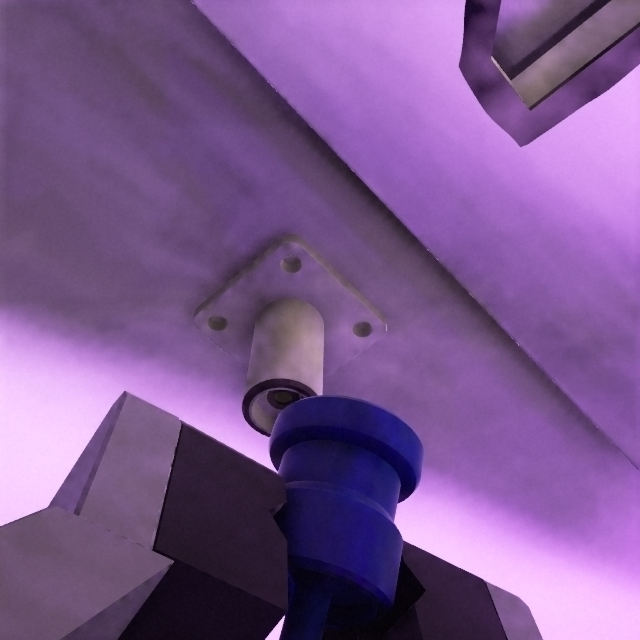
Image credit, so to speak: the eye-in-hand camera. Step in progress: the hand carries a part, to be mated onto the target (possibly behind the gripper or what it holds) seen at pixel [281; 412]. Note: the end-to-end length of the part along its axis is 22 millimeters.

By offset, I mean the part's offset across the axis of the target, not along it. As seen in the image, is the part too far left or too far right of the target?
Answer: Too far right
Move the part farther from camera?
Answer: Yes
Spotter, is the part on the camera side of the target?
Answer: Yes
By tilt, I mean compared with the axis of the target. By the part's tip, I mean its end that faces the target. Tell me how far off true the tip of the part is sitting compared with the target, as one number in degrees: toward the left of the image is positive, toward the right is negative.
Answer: -12°
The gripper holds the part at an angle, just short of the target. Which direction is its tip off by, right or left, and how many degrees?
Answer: Right, 12 degrees
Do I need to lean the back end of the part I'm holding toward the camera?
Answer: Yes.
